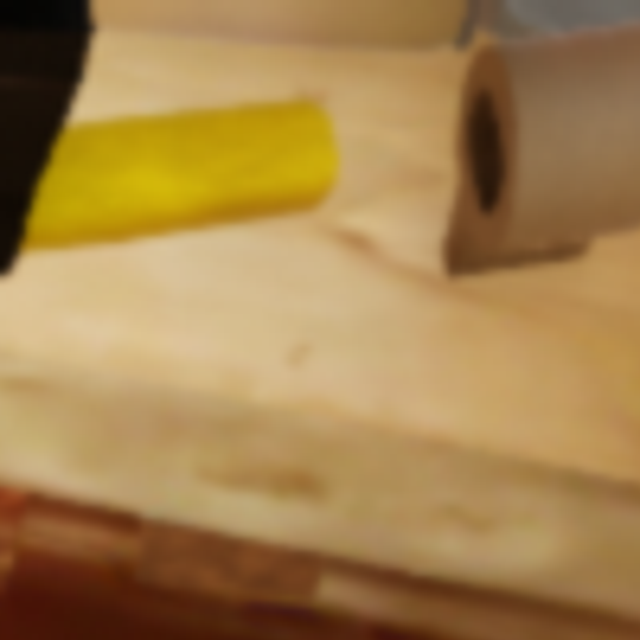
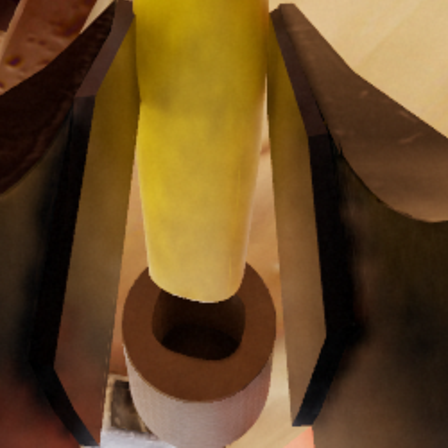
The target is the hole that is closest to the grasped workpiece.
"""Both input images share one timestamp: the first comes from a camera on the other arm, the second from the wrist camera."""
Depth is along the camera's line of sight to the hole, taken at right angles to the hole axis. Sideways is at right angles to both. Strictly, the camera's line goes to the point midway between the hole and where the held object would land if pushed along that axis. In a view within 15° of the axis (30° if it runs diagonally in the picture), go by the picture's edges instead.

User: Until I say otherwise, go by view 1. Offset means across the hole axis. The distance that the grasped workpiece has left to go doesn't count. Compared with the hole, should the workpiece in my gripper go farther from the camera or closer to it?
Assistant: It should go farther from the camera.

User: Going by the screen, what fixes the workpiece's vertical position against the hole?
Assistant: Bring it lower

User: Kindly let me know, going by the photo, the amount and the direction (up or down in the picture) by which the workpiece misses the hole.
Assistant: Up, 4.5 mm

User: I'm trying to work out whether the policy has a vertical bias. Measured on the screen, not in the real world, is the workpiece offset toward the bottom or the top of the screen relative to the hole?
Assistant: Top
